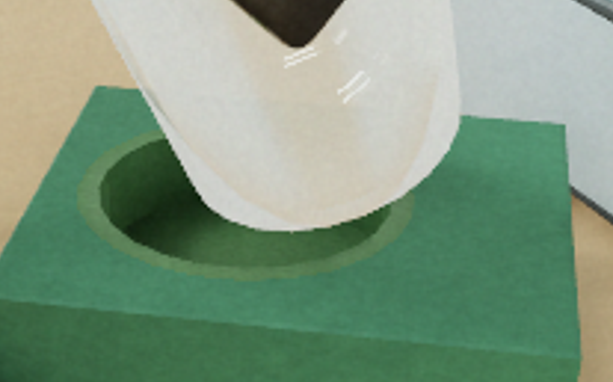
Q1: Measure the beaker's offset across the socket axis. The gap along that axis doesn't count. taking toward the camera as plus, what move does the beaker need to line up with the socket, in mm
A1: -5 mm
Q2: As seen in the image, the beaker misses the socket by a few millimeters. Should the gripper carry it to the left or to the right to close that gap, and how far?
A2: To the left, 16 mm
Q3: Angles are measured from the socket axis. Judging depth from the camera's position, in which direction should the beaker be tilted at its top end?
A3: Away from the camera's position
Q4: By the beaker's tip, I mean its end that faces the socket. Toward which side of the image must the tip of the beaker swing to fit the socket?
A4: Left
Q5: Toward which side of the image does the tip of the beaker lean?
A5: Right
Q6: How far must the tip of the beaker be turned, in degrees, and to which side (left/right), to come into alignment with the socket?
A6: 17 degrees, left
